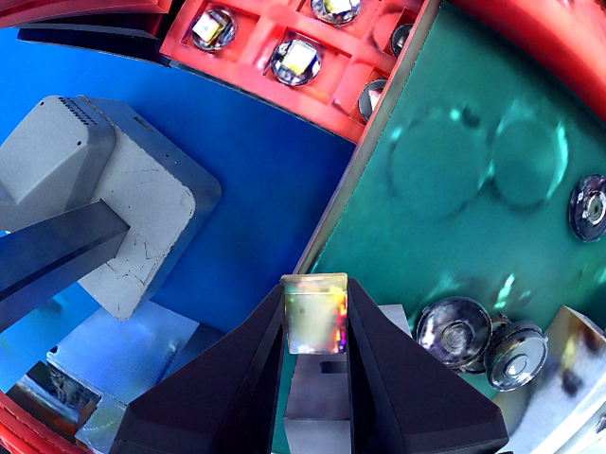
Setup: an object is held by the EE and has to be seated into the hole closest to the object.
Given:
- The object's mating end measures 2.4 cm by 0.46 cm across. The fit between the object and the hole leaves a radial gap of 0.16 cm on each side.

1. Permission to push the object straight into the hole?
No. Tilt the object's back end 3 degrees toward the viewer, pivoting on its leading end. Move the object 12.9 mm to the right and 2.5 mm away from the viewer. Then slide it straight in.
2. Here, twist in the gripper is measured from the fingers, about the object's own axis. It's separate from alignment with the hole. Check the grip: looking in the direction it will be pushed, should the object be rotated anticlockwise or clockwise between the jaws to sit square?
It should be rotated anticlockwise between the jaws.
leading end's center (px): [319, 351]
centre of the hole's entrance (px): [351, 366]
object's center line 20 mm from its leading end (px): [316, 308]
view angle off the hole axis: 48 degrees
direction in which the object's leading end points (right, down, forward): [0.08, 0.98, 0.21]
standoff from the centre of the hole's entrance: 11.6 mm
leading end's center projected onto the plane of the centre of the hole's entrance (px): [321, 372]
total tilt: 3 degrees
